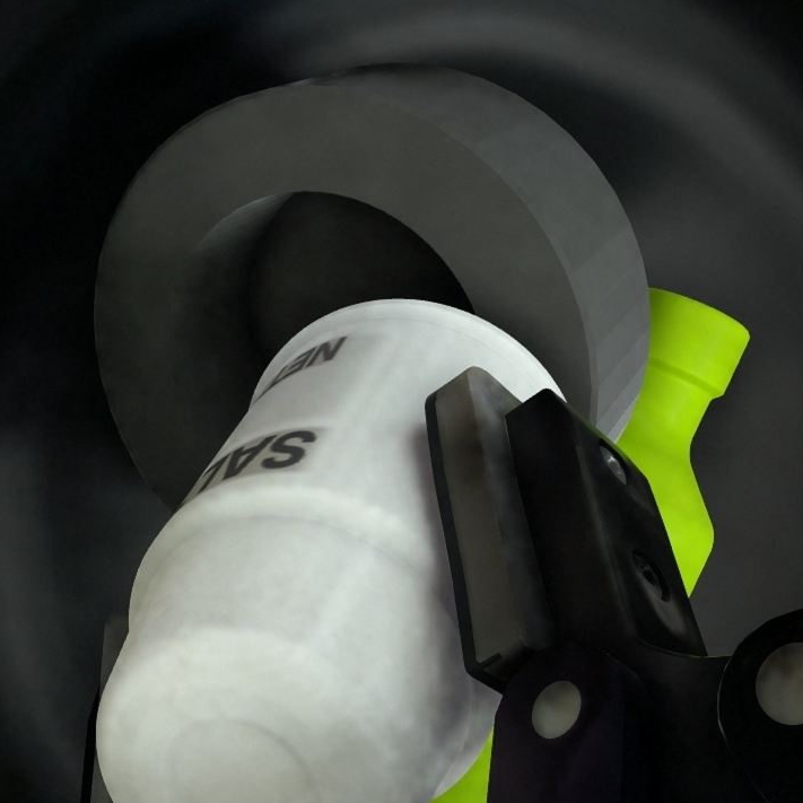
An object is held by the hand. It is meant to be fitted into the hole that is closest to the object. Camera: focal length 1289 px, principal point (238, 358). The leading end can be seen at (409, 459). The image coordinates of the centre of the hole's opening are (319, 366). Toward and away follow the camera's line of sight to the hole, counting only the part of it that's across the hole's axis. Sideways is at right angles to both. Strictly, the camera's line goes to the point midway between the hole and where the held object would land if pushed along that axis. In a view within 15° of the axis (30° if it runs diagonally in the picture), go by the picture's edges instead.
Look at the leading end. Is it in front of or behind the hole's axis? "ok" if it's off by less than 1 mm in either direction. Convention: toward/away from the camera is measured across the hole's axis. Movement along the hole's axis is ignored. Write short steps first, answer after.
Leading end at (409, 459), hole at (319, 366)
Gap along the axis ≈ 7.5 mm
Pushed straight in, it lands at (429, 440)
Its miss has a component of 40.2 px toward the viewer
Scale that way ≈ 6.11 px/mm
Offset = 40.2 / 6.11 = 6.6 mm
Answer: in front

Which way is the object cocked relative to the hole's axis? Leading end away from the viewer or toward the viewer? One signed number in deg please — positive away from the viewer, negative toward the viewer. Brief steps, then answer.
Leading end at (409, 459)
50 mm back along its center line: (304, 661)
If it were straight, that would be at (225, 632)
The difference has a component of 38.9 px toward the viewer
At about 7.53 px/mm, that's 38.9 / 7.53 = 5.2 mm
Its tail end leans asin(5.2 / 50) = 6° that way, so its leading end points away from the viewer
Answer: 6

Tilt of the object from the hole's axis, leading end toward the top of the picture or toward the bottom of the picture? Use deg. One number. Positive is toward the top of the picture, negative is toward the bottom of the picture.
8
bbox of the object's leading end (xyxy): [250, 298, 583, 608]
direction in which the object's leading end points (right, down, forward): [0.33, -0.34, 0.88]
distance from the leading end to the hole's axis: 19.0 mm
